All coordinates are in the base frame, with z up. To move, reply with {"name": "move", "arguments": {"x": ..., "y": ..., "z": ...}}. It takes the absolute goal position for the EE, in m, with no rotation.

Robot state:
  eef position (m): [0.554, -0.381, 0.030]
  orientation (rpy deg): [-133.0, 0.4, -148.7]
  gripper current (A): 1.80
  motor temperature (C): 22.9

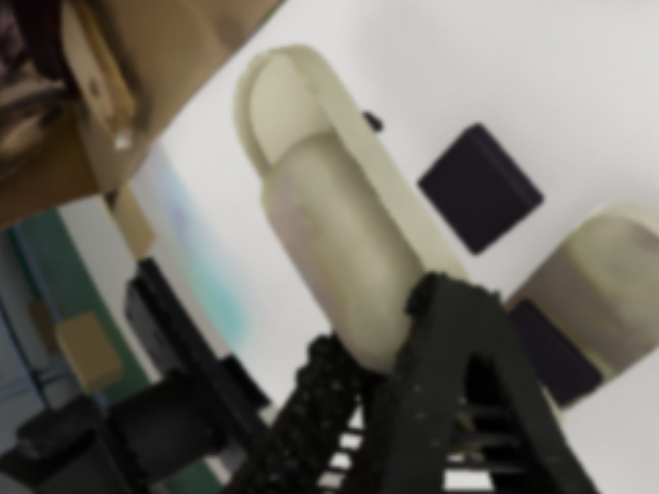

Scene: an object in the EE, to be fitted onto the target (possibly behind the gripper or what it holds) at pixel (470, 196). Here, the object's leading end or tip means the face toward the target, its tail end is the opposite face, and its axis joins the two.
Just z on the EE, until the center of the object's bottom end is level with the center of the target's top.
{"name": "move", "arguments": {"x": 0.554, "y": -0.381, "z": -0.003}}
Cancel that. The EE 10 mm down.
{"name": "move", "arguments": {"x": 0.554, "y": -0.381, "z": 0.020}}
